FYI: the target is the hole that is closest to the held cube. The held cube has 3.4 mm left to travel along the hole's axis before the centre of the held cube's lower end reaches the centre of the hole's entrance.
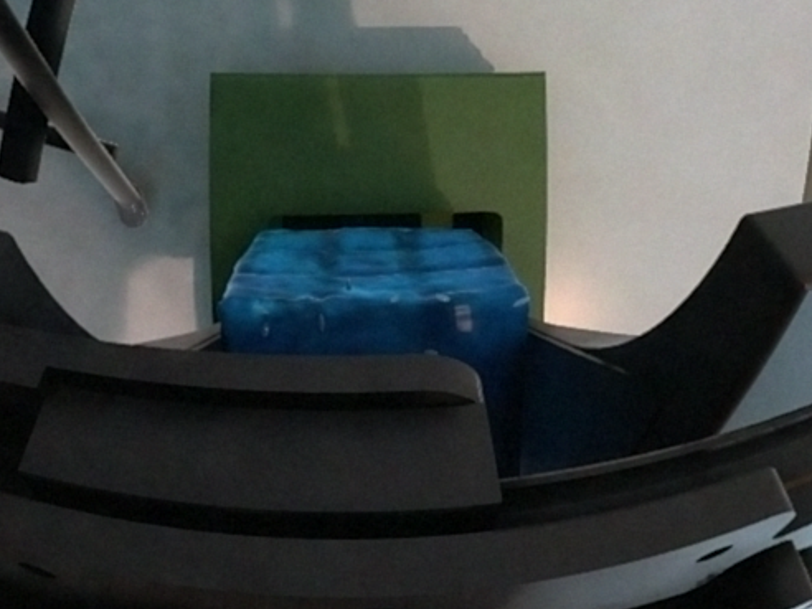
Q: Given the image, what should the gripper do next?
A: Move the held cube 5 mm to the right. Then push it straight in.

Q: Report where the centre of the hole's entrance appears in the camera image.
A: [386, 319]

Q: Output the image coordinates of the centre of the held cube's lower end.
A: [368, 324]

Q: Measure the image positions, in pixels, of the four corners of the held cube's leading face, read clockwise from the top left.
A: [258, 227], [475, 223], [473, 406], [267, 410]

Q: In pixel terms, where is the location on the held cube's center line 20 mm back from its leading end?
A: [370, 351]

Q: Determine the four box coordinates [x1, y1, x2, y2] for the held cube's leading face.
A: [258, 223, 475, 410]

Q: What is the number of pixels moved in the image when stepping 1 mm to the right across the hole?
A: 3.5

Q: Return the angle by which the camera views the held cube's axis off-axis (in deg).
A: 21°

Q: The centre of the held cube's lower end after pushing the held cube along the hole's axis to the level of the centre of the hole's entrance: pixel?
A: [368, 321]
